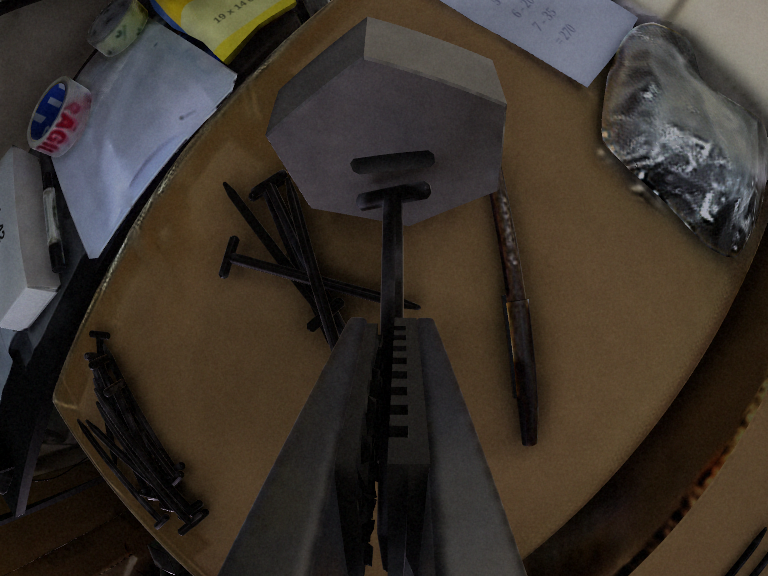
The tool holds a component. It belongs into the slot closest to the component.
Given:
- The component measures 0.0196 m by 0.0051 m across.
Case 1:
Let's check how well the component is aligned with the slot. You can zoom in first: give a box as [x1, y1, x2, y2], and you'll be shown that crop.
[190, 110, 520, 440]
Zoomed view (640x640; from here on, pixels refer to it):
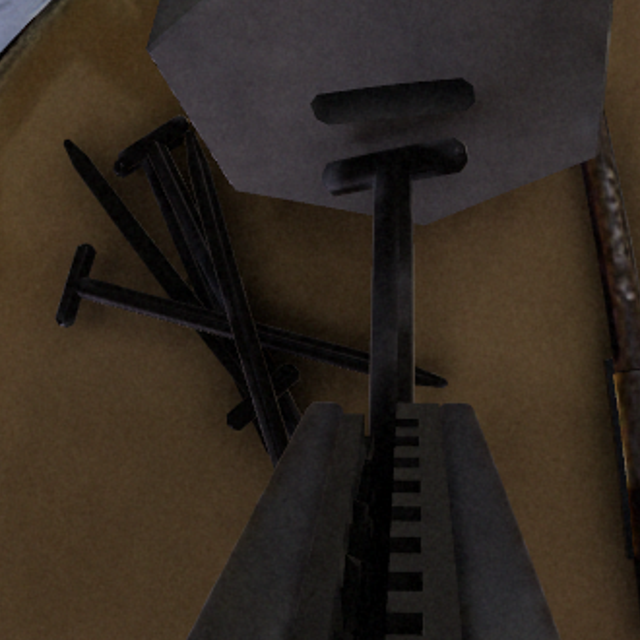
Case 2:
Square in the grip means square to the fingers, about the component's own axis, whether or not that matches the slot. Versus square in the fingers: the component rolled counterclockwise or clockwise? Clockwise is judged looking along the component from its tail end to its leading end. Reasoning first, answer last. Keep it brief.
Across its leading end, its midline runs from [325, 167] to [465, 137]
Square in the fingers, that would run from [319, 153] to [468, 152]
So it's rolled about 19° counterclockwise
So: Counterclockwise
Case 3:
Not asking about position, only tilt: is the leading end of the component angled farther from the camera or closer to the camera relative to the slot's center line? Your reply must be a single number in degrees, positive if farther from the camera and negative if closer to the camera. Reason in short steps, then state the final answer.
If it were straight, the component would be seen about 53° from end-on
It's seen about 54° from end-on
Its tail end leans 54 - 53 = 1° farther from the camera, so its leading end points closer to the camera
So: -1
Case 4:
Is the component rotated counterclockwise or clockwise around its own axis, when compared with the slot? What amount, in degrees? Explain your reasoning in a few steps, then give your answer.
Across its leading end, its midline runs from [325, 167] to [465, 137]
Matched to the slot, that would run from [321, 159] to [467, 146]
So it's rolled about 11° counterclockwise
So: Counterclockwise, 11°
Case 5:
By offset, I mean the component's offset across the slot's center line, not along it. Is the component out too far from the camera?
Yes
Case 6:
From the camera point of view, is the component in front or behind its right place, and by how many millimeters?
Behind, 4.7 mm
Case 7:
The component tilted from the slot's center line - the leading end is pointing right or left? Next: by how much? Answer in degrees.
0°
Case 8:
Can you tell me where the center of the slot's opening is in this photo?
[392, 101]
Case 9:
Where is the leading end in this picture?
[393, 152]
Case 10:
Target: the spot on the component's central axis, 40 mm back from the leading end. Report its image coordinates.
[391, 456]
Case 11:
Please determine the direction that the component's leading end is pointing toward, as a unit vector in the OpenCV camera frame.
[0.02, -0.94, 0.35]
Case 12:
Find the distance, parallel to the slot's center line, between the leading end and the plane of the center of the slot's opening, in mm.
4.8 mm
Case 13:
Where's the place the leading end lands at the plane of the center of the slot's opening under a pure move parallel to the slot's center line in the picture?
[393, 124]
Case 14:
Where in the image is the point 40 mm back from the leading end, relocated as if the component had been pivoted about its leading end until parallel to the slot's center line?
[393, 454]
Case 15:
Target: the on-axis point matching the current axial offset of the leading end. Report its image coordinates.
[392, 129]
